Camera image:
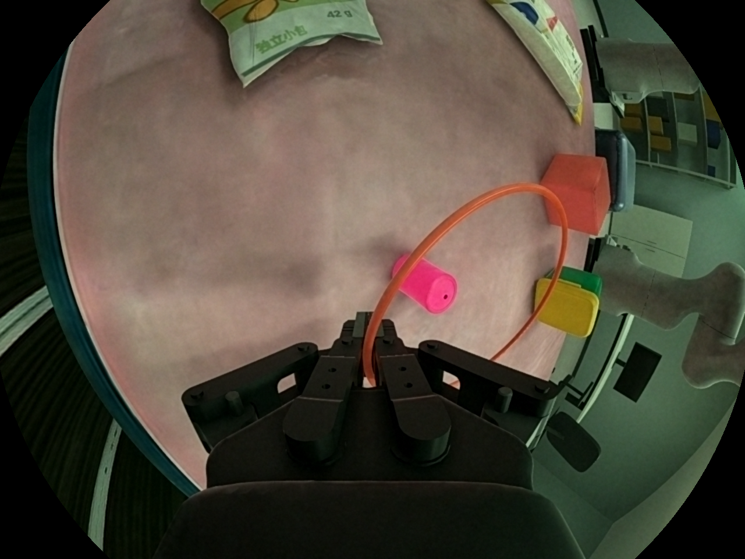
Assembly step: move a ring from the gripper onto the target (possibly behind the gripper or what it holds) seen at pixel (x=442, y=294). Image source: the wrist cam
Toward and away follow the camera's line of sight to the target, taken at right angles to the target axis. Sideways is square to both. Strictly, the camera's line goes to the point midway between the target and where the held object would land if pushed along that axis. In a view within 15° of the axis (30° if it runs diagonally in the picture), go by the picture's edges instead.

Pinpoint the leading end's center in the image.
(484, 311)
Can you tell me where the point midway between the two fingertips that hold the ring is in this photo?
(368, 331)
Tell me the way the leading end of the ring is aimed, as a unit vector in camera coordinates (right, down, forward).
[-0.39, -0.55, 0.74]
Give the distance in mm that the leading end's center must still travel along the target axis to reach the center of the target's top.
36 mm
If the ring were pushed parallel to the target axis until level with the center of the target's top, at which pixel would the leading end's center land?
(443, 289)
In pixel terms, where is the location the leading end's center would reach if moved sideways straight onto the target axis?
(482, 317)
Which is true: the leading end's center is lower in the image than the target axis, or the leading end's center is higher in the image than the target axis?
Higher
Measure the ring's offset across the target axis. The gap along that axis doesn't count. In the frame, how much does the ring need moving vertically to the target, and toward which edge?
4 mm, toward the bottom edge
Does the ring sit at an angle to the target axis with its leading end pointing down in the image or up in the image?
Up
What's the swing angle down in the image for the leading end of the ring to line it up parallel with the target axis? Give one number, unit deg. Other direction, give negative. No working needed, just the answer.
14
